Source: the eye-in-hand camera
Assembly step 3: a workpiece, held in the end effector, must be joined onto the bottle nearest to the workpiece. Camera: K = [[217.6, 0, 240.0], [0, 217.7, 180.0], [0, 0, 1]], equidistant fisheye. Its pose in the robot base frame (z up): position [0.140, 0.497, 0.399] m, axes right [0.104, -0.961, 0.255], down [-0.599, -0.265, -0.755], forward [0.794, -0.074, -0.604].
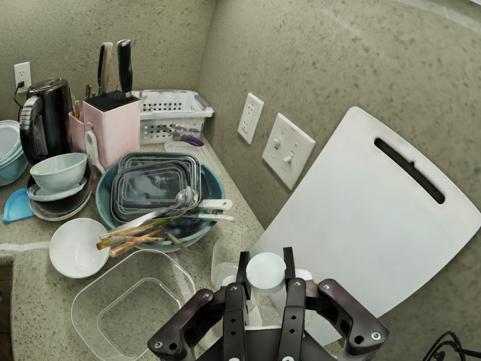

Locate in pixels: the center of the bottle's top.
(246, 296)

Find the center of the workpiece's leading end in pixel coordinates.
(267, 277)

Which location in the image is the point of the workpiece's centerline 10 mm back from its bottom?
(266, 273)

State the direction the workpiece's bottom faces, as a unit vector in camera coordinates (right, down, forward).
[0.19, 0.68, 0.70]

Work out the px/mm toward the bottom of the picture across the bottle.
1.0

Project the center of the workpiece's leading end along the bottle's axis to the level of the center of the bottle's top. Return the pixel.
(253, 294)

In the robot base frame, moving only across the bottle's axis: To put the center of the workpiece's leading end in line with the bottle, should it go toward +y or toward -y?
+y

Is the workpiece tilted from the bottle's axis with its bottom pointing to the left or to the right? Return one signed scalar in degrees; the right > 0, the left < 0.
26

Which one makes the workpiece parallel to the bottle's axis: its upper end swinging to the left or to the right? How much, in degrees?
26° right

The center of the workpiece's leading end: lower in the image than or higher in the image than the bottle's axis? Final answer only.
higher

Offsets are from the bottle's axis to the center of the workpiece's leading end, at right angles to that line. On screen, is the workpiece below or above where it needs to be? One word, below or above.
above

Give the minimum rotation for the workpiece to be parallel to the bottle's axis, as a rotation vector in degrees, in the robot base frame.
[25, 10, 0]

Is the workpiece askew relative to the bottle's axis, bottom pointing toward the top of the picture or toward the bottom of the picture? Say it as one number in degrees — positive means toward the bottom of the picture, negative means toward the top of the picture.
-7

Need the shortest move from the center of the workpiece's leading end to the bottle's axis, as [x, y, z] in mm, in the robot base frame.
[-3.5, 5.9, 0.0]

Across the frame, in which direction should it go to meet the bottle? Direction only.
left

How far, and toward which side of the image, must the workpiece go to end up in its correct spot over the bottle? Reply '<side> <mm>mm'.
left 6.2mm

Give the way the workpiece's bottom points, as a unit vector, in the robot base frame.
[0.17, -0.42, -0.89]
